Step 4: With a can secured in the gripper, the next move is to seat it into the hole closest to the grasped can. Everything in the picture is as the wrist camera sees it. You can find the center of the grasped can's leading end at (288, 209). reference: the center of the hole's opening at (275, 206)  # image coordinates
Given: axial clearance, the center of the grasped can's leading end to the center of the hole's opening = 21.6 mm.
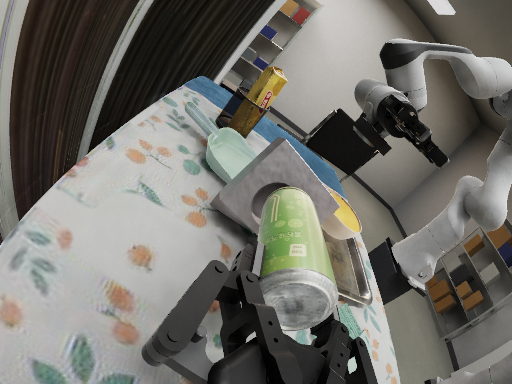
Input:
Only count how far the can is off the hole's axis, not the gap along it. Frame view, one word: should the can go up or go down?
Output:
down
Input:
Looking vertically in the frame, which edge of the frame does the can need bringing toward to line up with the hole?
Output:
The bottom edge
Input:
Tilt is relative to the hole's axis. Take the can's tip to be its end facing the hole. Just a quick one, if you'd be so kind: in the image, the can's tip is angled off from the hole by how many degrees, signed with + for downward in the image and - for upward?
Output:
-3°
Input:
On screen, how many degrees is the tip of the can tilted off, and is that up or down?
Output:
3°, up
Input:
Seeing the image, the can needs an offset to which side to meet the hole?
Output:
The left
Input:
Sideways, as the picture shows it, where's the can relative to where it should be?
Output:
Too far right
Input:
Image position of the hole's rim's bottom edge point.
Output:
(275, 229)
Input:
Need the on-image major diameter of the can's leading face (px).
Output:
49 px
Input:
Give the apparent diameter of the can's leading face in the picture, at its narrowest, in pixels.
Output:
44 px
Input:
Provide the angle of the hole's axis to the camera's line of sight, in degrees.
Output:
25°
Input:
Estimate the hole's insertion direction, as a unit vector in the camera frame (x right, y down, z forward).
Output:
[-0.15, -0.30, 0.94]
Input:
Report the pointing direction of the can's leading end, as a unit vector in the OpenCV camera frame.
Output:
[0.10, -0.36, 0.93]
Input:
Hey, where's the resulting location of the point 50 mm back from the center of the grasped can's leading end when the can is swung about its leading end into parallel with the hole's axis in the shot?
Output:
(303, 229)
